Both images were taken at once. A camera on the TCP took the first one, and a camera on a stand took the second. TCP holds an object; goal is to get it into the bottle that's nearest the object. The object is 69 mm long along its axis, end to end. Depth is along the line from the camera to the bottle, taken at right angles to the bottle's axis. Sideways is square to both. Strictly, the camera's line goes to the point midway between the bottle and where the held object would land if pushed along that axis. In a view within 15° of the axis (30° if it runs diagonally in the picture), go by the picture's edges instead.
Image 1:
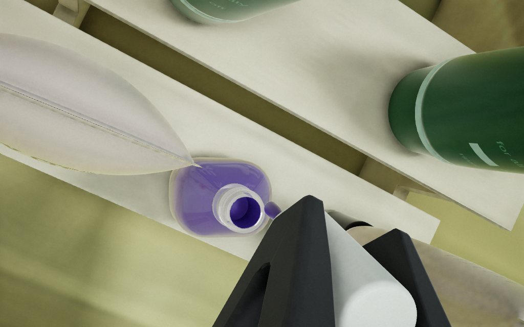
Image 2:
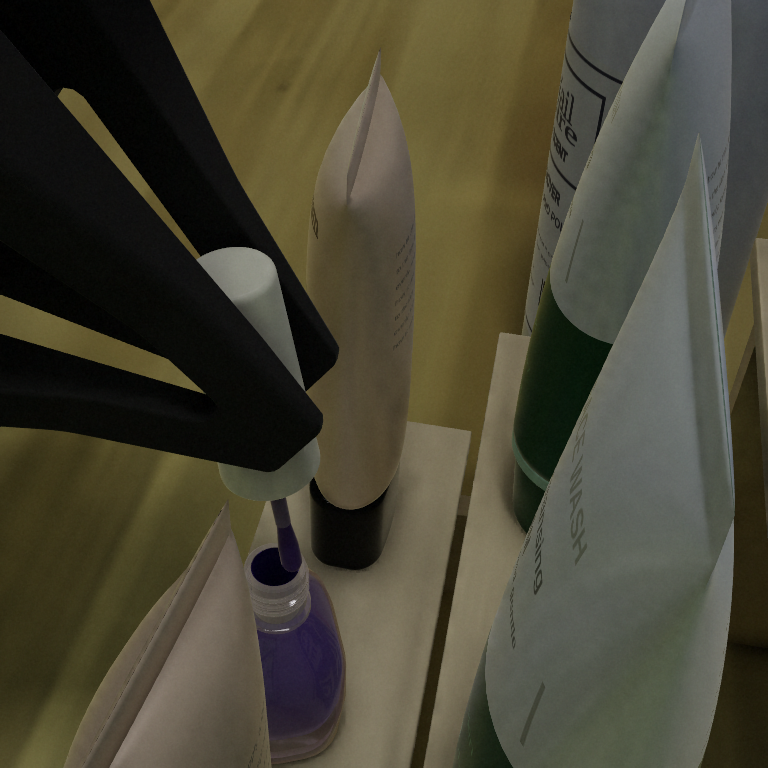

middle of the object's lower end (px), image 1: (269, 206)
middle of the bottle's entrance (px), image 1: (245, 212)
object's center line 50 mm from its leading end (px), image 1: (336, 278)
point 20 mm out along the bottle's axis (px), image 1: (267, 226)
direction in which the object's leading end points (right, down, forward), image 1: [-0.25, -0.20, 0.95]
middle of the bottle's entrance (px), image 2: (275, 566)
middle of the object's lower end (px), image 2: (292, 566)
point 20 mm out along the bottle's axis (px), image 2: (271, 498)
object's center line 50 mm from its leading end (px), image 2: (248, 366)
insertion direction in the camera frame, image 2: [-0.03, 0.72, 0.70]
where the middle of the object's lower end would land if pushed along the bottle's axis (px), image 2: (293, 585)
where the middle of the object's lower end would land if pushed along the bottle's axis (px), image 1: (263, 203)
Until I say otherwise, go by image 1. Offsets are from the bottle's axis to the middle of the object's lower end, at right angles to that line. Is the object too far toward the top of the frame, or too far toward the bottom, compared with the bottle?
Too far toward the top
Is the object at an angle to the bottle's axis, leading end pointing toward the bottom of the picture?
no
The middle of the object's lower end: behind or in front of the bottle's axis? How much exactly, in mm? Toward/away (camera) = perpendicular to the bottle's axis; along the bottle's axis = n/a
behind, 3.2 mm
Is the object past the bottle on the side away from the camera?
Yes
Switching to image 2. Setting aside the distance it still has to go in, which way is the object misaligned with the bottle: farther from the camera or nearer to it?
Nearer
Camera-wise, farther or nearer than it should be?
Nearer
